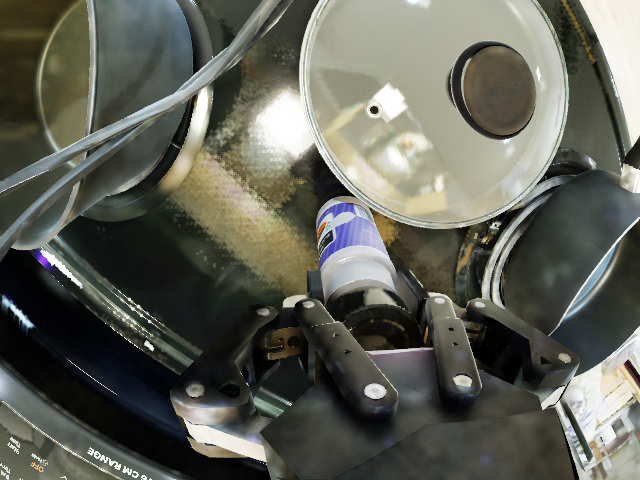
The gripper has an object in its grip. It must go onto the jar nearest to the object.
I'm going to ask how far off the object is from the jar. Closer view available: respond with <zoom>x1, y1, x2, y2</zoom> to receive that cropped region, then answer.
<zoom>290, 240, 440, 390</zoom>
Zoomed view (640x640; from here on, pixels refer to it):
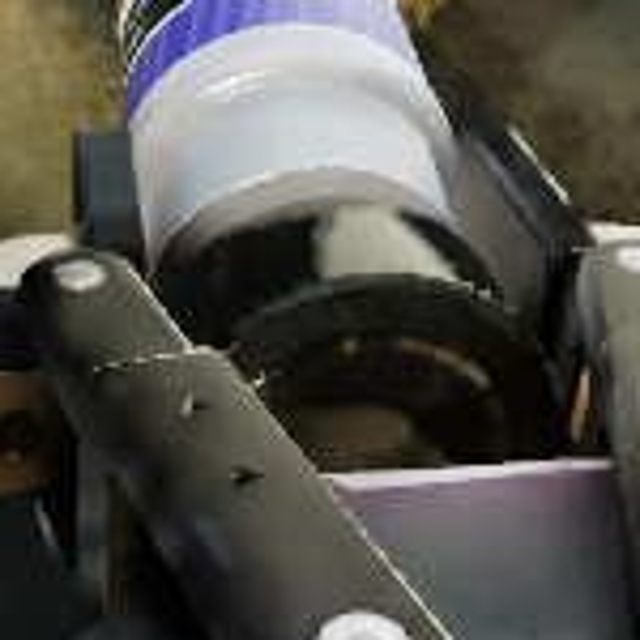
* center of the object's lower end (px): (326, 369)
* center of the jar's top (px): (309, 296)
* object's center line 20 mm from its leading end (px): (360, 464)
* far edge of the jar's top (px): (329, 403)
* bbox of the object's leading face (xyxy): [138, 196, 507, 520]
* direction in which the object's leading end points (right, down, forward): [-0.04, -0.23, 0.97]
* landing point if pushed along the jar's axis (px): (317, 323)
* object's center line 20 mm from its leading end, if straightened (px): (350, 502)

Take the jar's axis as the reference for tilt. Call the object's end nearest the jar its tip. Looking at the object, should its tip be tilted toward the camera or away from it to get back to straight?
toward

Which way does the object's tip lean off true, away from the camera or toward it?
Away

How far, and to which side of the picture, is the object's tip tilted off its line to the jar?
5° to the left

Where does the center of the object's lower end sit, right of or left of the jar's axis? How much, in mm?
0 mm

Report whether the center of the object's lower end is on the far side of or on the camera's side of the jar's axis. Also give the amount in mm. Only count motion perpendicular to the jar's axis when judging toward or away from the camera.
far side, 5 mm

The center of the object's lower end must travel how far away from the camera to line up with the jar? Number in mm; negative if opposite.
-5
